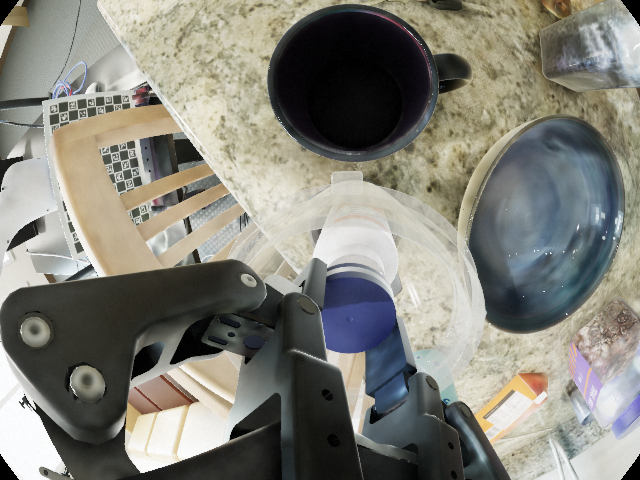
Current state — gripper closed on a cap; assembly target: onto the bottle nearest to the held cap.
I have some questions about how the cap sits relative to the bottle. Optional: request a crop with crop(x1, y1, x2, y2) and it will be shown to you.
crop(280, 220, 420, 360)
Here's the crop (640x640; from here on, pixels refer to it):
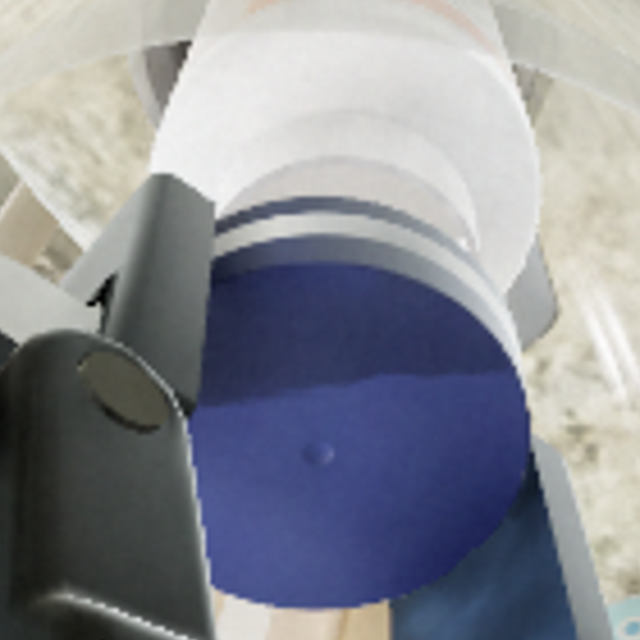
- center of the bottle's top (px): (340, 285)
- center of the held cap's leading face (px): (318, 378)
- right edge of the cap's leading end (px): (517, 383)
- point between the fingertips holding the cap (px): (311, 384)
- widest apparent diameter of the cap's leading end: 399 px
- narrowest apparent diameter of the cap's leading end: 341 px
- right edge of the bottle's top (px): (483, 292)
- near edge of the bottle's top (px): (348, 154)
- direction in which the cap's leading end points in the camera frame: [0.10, -0.30, 0.95]
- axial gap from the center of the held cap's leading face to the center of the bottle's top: 16.1 mm
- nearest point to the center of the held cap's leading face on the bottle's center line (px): (336, 367)
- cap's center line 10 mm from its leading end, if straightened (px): (313, 439)
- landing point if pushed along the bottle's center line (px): (324, 296)
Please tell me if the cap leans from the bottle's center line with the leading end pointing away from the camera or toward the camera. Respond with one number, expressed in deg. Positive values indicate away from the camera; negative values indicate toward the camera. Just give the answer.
4
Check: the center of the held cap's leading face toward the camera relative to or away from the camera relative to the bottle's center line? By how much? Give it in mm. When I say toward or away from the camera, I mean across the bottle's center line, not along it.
1.5 mm away
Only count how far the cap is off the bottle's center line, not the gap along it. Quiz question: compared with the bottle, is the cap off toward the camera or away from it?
Away from it
